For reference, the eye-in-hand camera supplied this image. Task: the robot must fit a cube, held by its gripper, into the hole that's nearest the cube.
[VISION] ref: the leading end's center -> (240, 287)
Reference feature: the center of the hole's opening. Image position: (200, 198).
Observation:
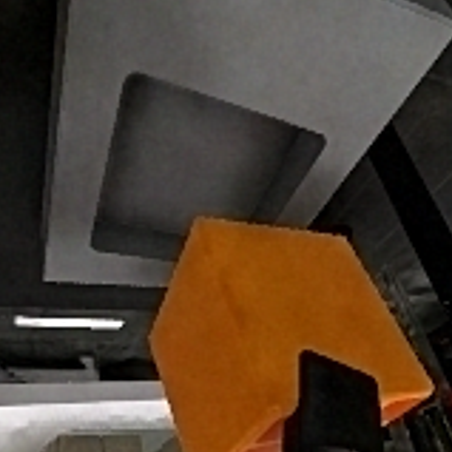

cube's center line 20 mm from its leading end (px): (262, 336)
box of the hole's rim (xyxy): [86, 71, 340, 269]
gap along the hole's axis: 15.1 mm
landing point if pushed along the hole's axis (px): (230, 251)
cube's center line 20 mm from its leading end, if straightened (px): (255, 340)
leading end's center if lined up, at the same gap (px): (211, 238)
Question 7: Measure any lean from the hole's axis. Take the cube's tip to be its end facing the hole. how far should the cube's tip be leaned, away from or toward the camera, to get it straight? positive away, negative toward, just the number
-2.2°
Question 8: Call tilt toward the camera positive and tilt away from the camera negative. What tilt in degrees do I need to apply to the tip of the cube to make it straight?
+2.2°
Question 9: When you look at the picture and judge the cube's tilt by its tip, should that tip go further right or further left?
The tip should go further right.
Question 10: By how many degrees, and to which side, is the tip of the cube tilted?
6.4° to the left
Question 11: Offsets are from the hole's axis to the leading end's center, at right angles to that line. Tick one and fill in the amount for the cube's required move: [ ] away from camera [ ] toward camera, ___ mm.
Toward camera, 28.6 mm
